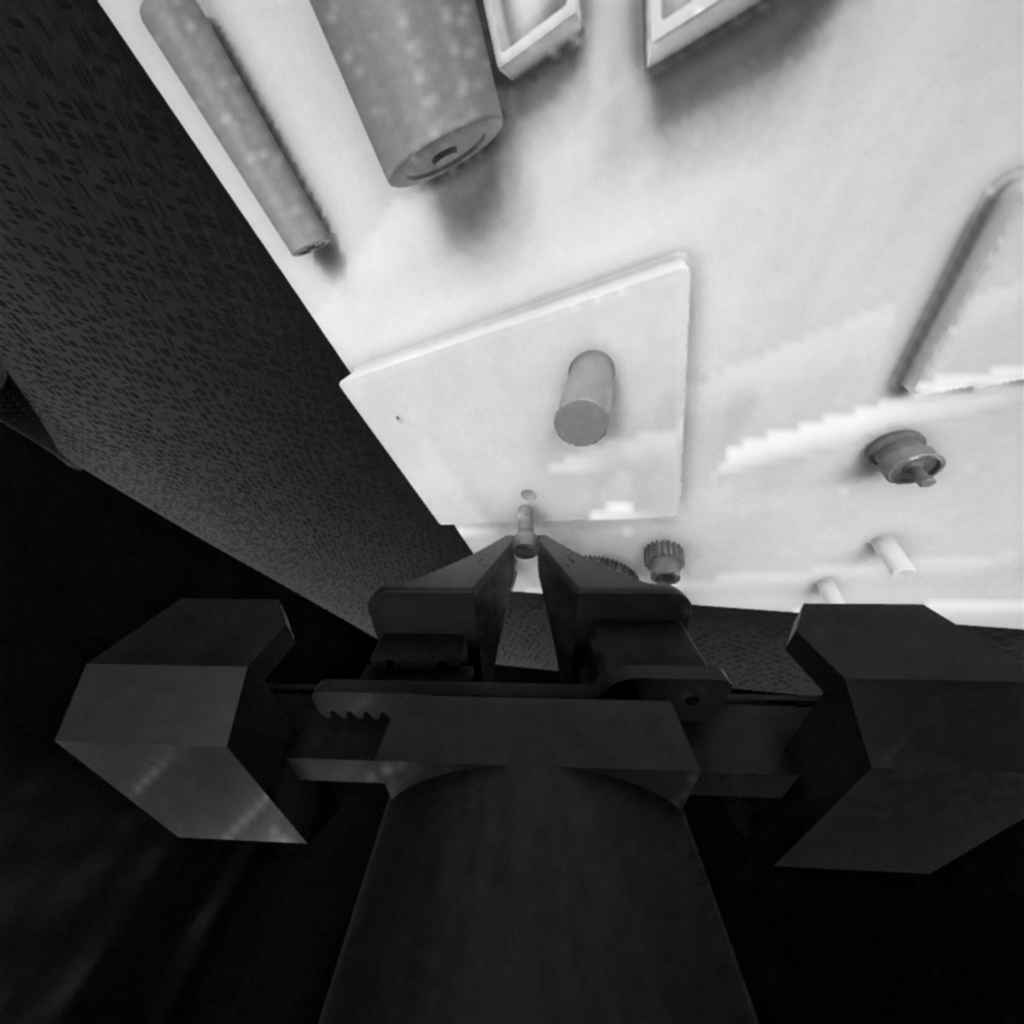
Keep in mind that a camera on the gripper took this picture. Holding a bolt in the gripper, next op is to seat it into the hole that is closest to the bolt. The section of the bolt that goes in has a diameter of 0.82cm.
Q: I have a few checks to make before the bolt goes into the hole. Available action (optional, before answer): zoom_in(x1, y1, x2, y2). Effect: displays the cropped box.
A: zoom_in(470, 490, 570, 590)
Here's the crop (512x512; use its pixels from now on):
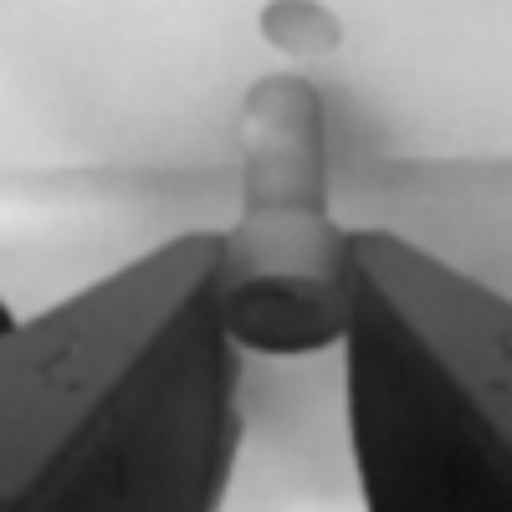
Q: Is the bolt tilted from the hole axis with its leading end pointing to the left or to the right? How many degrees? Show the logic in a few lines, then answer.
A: Leading end at (282, 100)
20 mm back along its center line: (285, 247)
If it were straight, that would be at (235, 245)
The difference has a component of 48.2 px to the right
At about 10.2 px/mm, that's 48.2 / 10.2 = 4.7 mm
Its tail end leans asin(4.7 / 20) = 14° that way, so its leading end points to the left
Final answer: 14 deg left
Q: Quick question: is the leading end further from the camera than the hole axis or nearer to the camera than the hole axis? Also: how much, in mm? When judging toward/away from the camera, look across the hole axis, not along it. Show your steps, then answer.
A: Leading end at (282, 100), hole at (300, 29)
Gap along the axis ≈ 8.9 mm
Pushed straight in, it lands at (301, 43)
Its miss has a component of 12.4 px further from the camera
Scale that way ≈ 6.3 px/mm
Offset = 12.4 / 6.3 = 2.0 mm
Final answer: 2.0 mm further
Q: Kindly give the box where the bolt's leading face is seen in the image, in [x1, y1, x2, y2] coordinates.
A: [244, 73, 321, 126]
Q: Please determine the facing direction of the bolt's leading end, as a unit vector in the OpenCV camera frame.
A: [0.02, -0.73, 0.69]
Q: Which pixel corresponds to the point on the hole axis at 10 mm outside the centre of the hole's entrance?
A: (278, 94)
